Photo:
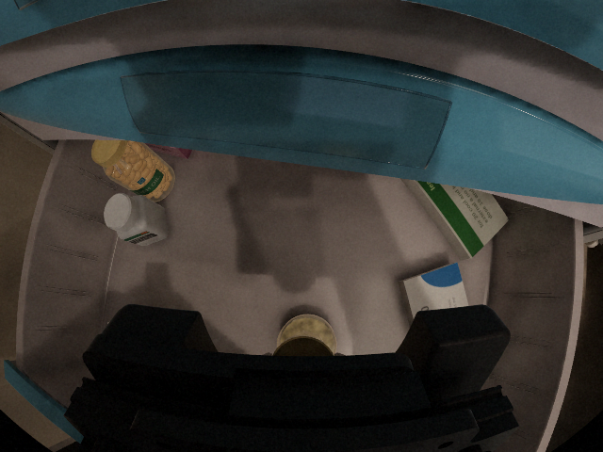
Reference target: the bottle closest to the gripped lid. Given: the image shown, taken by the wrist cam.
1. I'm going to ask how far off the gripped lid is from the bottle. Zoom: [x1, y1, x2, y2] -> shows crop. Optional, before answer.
[250, 300, 370, 420]
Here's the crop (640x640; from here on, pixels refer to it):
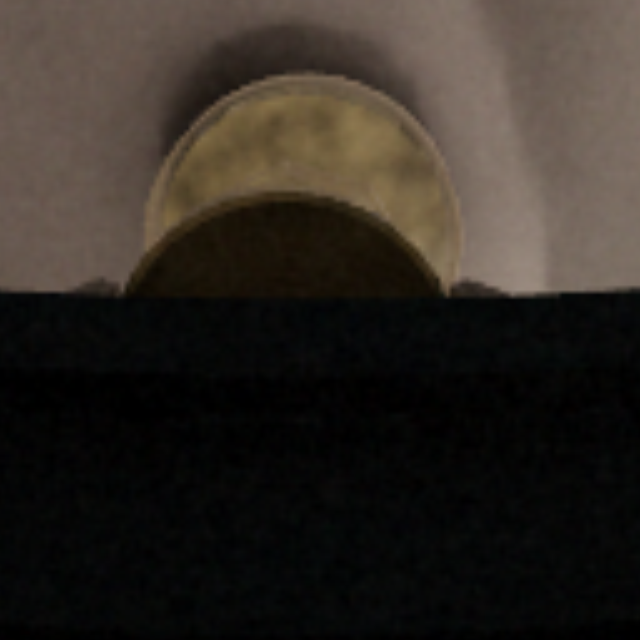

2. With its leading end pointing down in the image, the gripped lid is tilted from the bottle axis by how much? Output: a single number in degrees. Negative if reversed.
5
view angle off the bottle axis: 13 deg
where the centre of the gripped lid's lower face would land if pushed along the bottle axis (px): (295, 275)
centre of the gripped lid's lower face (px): (282, 345)
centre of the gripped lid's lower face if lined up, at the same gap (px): (283, 349)

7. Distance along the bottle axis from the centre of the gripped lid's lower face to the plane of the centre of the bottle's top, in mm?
Hard to tell when looking along the axis: roughly 25 to 46 mm. A look from the side would help.

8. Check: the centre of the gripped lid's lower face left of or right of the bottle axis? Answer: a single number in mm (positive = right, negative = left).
-0.1
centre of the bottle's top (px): (296, 278)
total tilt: 6 deg
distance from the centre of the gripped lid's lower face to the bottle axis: 0.5 mm
